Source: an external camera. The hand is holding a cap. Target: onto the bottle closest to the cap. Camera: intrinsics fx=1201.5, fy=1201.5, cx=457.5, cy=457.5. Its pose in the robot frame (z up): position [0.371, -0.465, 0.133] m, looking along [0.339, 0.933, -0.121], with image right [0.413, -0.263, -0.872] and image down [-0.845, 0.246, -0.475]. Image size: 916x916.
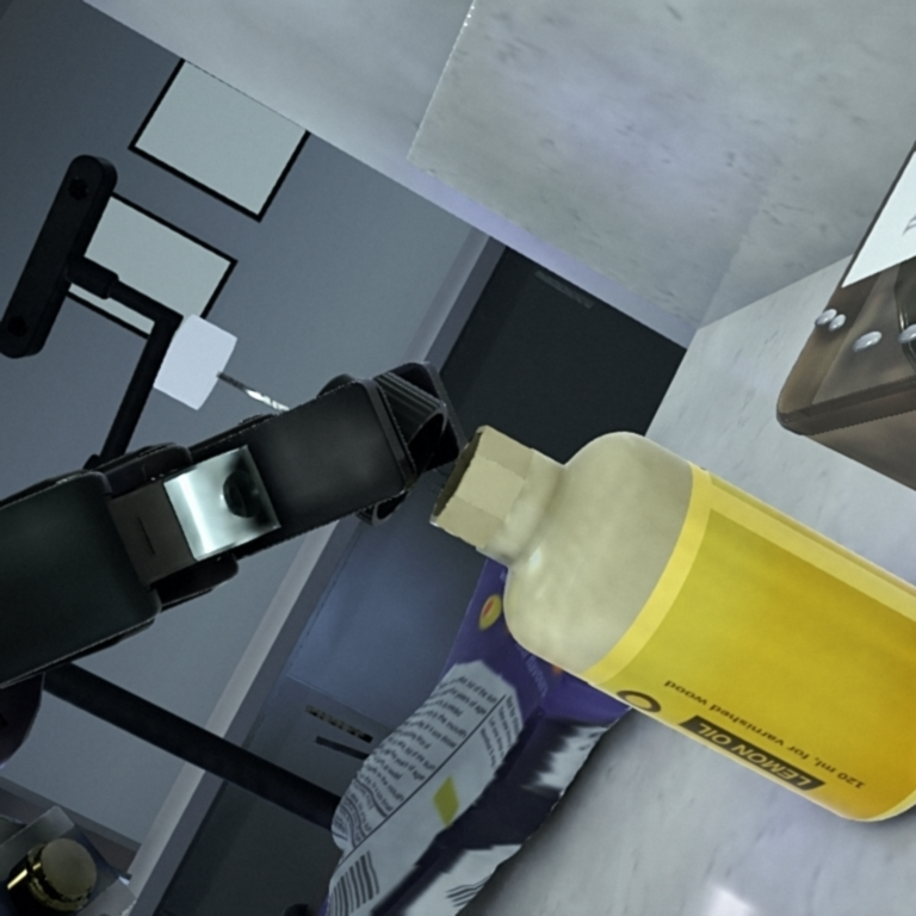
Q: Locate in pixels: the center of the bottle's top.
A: (457, 474)
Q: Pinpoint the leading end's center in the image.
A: (411, 466)
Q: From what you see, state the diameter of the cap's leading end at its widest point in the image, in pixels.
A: 143
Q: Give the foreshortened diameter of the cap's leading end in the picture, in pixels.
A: 31
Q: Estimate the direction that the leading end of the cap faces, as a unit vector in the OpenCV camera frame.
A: [0.85, 0.50, -0.18]
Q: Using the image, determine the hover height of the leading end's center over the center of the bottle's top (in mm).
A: 8.0
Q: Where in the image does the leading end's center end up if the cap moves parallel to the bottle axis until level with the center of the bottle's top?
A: (447, 486)
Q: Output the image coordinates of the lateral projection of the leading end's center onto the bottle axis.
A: (420, 454)
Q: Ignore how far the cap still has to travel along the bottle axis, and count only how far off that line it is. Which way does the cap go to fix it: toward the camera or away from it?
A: Toward the camera, 4.2 mm.
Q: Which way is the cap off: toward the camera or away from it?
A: Away from the camera, 4.2 mm.
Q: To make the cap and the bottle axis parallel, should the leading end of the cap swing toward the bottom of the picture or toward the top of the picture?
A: up
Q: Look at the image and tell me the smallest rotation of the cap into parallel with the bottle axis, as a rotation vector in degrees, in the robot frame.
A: [16, -8, 0]
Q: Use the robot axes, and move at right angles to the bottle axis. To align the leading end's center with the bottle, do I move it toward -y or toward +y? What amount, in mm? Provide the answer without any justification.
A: 4.9 mm -y
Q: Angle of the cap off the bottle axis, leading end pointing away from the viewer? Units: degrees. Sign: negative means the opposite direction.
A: -18
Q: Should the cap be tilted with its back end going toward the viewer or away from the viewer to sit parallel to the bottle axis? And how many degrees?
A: 18° toward
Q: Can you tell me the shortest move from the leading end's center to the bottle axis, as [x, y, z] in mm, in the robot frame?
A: [1.4, -4.9, 0.0]
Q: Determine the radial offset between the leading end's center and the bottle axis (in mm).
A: 5.1
